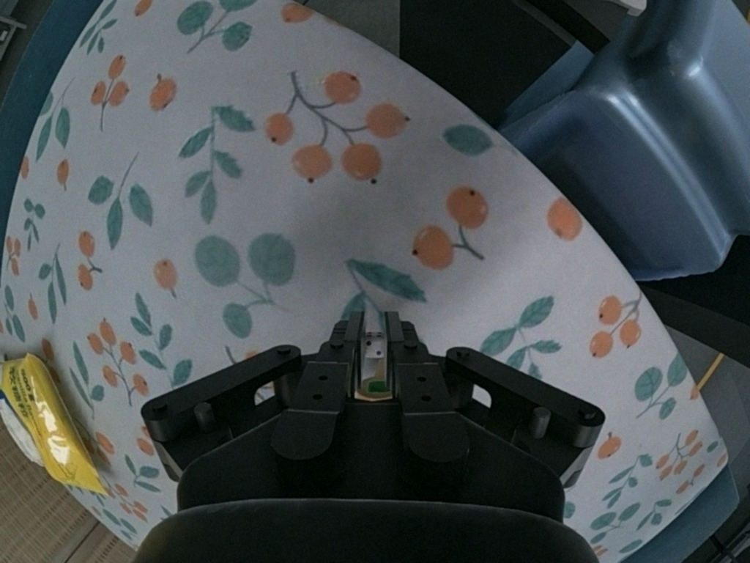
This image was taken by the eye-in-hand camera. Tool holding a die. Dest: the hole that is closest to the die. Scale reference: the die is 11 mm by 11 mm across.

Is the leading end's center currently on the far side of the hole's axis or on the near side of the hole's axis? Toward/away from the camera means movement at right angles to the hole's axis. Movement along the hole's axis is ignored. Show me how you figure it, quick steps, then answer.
Leading end at (374, 354), hole at (379, 386)
Gap along the axis ≈ 15.8 mm
Pushed straight in, it lands at (376, 382)
Its miss has a component of 4.4 px to the far side
Scale that way ≈ 0.93 px/mm
Offset = 4.4 / 0.93 = 4.7 mm
Answer: far side
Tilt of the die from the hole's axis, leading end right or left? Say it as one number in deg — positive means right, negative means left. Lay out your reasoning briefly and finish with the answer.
Leading end at (374, 354)
10 mm back along its center line: (374, 336)
If it were straight, that would be at (372, 336)
The difference has a component of 1.7 px right
At about 2.02 px/mm, that's 1.7 / 2.02 = 0.8 mm
Its back end leans asin(0.8 / 10) = 5° that way, so its leading end points left
Answer: -5
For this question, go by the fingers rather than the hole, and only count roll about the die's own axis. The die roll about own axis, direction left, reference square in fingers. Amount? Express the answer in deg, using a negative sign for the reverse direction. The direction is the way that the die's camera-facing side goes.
2
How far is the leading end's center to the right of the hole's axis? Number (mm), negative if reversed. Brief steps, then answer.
Leading end at (374, 354), hole at (379, 386)
Gap along the axis ≈ 15.8 mm
Pushed straight in, it lands at (376, 382)
Its miss has a component of 2.9 px left
Scale that way ≈ 1.95 px/mm
Offset = 2.9 / 1.95 = 1.5 mm
Answer: -1.5
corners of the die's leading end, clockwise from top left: (364, 351), (384, 351), (384, 359), (362, 358)
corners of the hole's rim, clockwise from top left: (369, 381), (391, 380), (390, 391), (367, 392)
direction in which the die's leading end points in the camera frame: [-0.01, 0.99, 0.13]
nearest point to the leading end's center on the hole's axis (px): (377, 358)
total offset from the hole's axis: 5.0 mm
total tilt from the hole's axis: 6°
